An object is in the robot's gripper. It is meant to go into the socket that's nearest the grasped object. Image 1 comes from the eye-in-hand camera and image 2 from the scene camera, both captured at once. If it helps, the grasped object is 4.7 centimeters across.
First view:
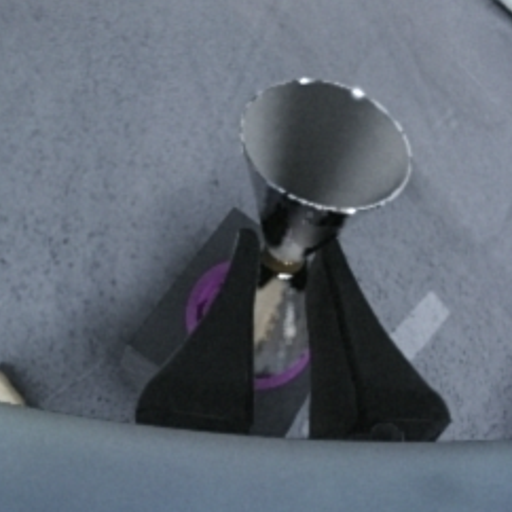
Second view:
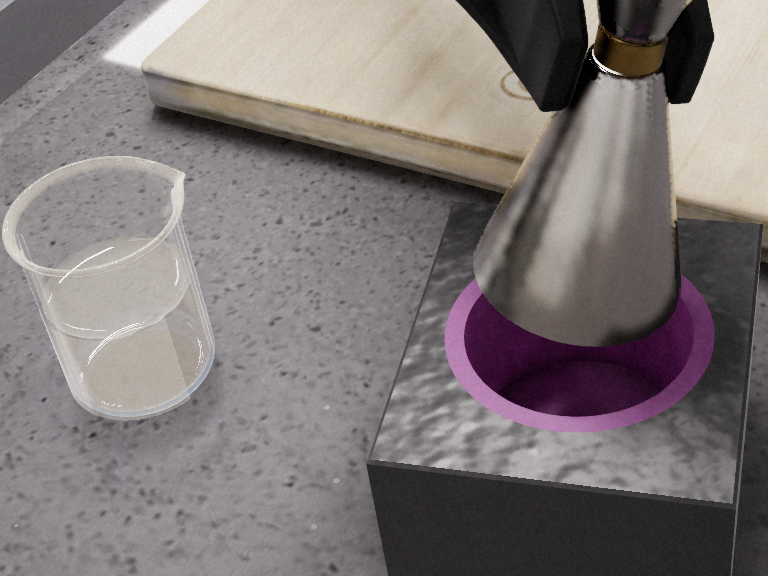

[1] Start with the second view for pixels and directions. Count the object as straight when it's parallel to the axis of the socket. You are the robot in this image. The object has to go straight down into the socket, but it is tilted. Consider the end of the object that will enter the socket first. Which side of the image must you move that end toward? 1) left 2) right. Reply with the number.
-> 2
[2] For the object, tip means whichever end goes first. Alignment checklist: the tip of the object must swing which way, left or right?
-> right
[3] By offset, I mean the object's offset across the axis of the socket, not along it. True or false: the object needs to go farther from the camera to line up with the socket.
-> False
